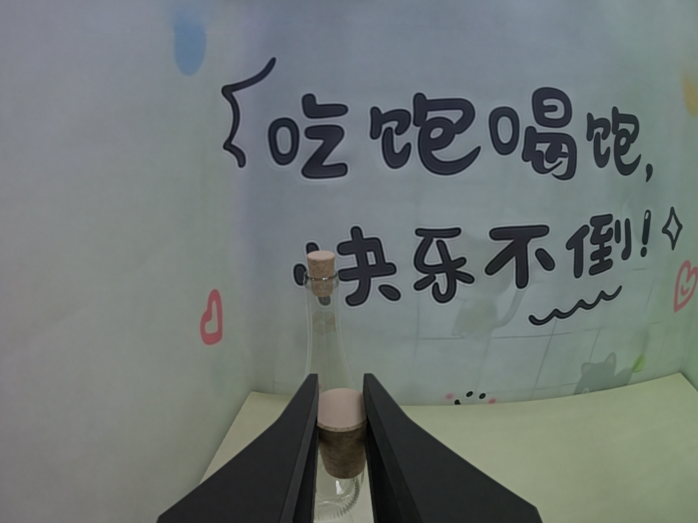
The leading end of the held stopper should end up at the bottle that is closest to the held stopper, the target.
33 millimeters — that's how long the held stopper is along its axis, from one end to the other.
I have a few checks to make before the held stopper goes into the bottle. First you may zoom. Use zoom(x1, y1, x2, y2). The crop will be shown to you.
zoom(230, 353, 400, 523)
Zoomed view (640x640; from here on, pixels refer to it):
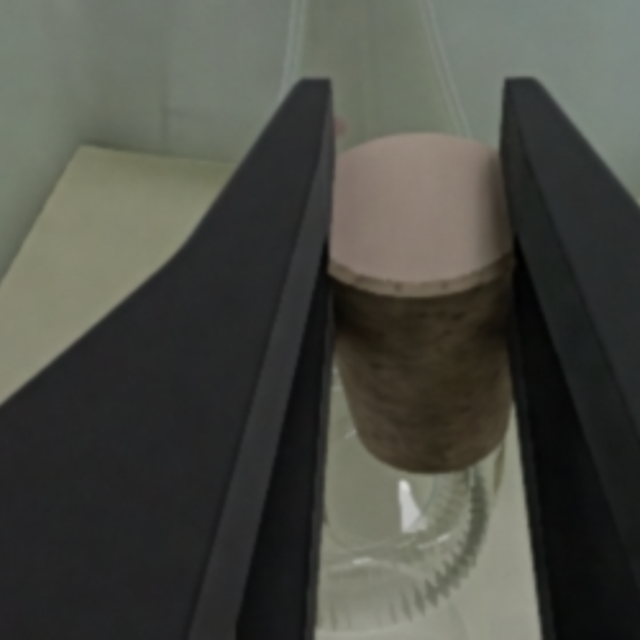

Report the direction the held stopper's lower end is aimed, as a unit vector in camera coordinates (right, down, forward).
[0.03, 0.96, 0.26]

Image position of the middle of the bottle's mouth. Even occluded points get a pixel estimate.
[338, 462]

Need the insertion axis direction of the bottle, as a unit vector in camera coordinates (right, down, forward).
[0.02, 0.94, 0.33]

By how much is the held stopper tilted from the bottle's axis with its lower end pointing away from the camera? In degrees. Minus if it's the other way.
-4

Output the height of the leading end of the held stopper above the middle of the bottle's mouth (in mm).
1 mm

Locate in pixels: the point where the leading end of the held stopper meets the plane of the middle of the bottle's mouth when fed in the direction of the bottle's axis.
[432, 426]

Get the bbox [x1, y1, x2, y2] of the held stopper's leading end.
[354, 364, 510, 479]

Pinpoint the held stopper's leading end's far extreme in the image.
[424, 364]

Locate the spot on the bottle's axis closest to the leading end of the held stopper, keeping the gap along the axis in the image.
[337, 455]

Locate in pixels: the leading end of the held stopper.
[432, 419]

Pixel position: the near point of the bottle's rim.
[344, 548]

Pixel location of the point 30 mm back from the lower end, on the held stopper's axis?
[420, 229]

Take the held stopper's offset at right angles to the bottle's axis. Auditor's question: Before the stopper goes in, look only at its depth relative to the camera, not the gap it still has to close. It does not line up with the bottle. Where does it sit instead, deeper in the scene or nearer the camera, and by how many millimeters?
Deeper in the scene, 4 mm

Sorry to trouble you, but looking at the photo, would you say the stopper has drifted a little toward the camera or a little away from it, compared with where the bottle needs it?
away
